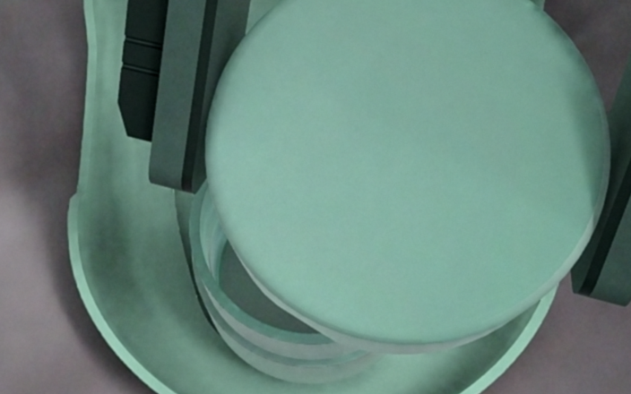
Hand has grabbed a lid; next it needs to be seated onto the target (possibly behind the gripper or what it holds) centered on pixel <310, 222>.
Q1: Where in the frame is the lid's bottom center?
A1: (396, 174)

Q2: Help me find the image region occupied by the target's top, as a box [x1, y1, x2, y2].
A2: [187, 109, 434, 344]

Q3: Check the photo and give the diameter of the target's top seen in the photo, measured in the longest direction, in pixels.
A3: 248 px

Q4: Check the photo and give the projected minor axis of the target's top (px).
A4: 234 px

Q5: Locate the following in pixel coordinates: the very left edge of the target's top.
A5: (189, 206)

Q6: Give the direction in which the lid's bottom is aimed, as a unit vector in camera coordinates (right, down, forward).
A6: [0.11, 0.26, 0.96]

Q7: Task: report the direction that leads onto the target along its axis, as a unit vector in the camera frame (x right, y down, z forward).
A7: [0.08, 0.33, 0.94]

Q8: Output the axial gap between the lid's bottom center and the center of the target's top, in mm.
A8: 30 mm

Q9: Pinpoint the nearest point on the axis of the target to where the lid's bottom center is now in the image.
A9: (310, 169)

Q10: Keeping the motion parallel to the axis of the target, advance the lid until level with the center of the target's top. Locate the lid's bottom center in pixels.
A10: (382, 227)

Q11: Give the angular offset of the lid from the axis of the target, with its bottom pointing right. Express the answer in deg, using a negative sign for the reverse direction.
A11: 1

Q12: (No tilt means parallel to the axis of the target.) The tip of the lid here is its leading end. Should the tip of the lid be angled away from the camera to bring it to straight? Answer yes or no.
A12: no

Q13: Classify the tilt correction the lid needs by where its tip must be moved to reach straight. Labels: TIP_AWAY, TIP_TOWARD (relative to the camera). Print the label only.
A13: TIP_TOWARD
